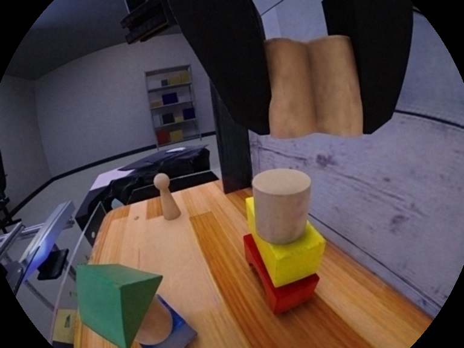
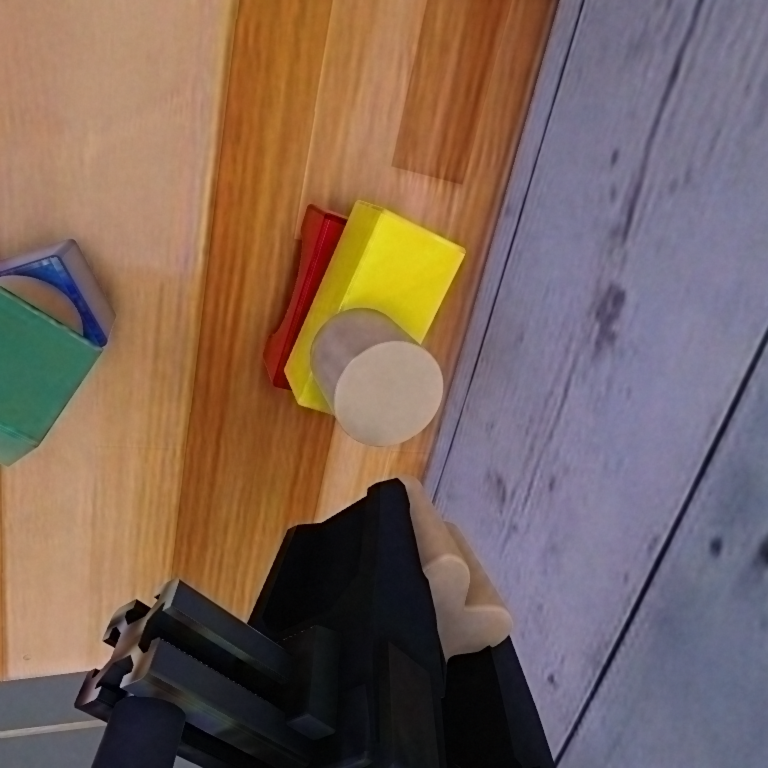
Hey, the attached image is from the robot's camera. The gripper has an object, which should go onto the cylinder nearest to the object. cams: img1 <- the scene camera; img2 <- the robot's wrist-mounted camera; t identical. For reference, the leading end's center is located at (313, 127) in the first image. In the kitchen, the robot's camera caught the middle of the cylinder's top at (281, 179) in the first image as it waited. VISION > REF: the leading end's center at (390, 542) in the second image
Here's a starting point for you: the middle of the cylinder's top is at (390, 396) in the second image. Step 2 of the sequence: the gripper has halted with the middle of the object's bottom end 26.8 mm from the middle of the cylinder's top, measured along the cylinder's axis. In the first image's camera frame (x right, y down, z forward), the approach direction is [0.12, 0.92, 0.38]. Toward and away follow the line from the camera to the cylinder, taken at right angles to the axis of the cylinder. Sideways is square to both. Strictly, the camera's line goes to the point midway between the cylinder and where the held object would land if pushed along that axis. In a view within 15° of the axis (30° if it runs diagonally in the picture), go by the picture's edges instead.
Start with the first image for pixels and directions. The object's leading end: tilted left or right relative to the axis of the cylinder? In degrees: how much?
2° right
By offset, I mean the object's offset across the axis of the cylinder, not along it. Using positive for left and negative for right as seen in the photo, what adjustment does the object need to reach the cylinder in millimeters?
+12 mm
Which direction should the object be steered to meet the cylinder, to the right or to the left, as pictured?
It should be steered to the left.
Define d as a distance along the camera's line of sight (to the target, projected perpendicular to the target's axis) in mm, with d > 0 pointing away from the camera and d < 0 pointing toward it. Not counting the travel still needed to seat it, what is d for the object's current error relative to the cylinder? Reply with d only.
-19
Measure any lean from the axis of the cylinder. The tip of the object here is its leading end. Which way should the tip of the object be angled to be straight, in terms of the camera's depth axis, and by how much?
Toward the camera, 3°
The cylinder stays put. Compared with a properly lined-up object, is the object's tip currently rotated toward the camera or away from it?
The tip is rotated 3° away from the camera.
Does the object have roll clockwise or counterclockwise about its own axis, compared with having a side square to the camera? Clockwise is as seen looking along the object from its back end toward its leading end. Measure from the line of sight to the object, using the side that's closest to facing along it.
counterclockwise
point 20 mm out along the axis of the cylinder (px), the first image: (280, 137)
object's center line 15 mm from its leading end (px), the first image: (308, 79)
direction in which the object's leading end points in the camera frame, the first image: [0.18, 0.90, 0.40]
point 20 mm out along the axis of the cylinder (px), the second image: (421, 435)
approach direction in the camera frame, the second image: [-0.32, -0.39, 0.86]
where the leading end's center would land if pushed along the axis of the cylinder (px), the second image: (356, 474)
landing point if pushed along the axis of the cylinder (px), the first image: (309, 202)
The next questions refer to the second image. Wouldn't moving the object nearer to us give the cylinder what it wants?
Yes
